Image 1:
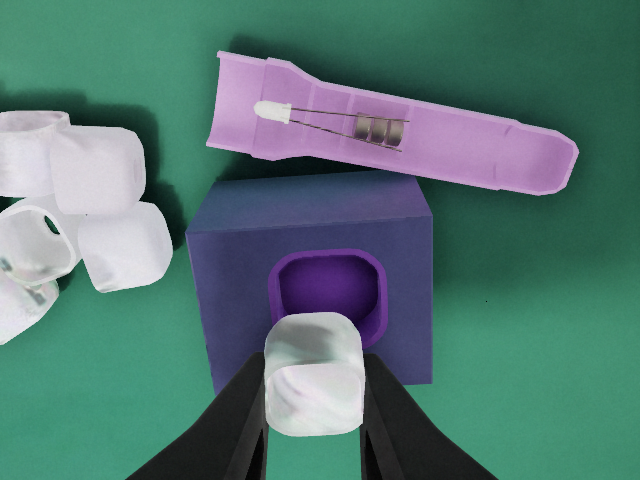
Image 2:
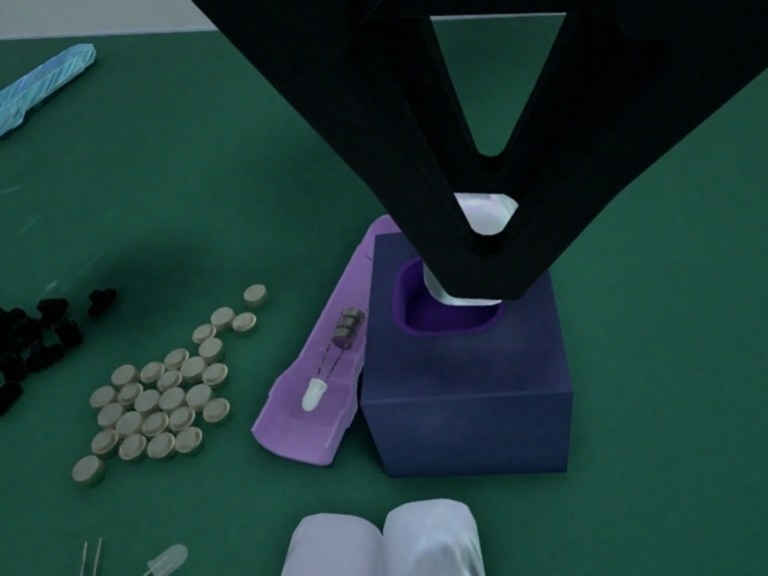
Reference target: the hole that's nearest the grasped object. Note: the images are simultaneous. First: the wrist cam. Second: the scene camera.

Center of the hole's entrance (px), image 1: (328, 303)
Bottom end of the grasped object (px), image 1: (314, 341)
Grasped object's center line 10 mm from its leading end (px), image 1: (314, 375)
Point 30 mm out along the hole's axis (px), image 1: (329, 391)
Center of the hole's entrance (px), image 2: (447, 291)
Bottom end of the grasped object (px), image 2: (468, 279)
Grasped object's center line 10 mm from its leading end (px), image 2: (470, 246)
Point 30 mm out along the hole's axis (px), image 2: (431, 188)
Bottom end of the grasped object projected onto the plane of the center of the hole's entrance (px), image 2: (470, 300)
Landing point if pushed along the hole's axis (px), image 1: (315, 324)

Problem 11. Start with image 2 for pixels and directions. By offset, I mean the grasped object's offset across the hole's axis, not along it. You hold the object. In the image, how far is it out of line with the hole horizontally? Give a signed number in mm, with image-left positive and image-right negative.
-5 mm

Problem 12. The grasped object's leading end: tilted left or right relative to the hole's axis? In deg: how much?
7° left

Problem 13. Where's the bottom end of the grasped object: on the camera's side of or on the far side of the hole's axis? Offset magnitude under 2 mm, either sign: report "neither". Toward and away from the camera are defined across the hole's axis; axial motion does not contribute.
Camera's side

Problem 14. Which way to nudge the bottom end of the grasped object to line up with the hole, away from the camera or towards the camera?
Away
